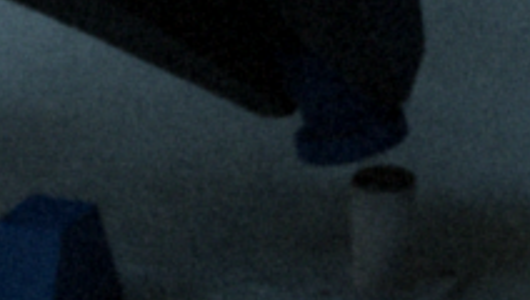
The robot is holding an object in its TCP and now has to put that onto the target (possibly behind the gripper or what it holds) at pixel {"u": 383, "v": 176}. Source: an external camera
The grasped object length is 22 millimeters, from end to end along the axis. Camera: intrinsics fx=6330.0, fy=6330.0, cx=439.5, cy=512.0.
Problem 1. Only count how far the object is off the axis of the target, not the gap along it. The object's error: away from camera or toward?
Away from the camera.

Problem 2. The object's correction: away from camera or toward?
Toward the camera.

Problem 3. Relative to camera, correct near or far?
Near

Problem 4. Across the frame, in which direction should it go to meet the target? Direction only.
right

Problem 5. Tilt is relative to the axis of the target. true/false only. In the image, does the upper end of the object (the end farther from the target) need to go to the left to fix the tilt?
false

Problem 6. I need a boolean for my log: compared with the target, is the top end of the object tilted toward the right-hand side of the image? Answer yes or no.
no

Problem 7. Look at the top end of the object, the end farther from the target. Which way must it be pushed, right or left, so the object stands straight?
Right

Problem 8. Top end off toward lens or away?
away

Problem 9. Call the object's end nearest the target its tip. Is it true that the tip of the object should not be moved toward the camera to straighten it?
Yes

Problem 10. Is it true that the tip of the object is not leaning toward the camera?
No
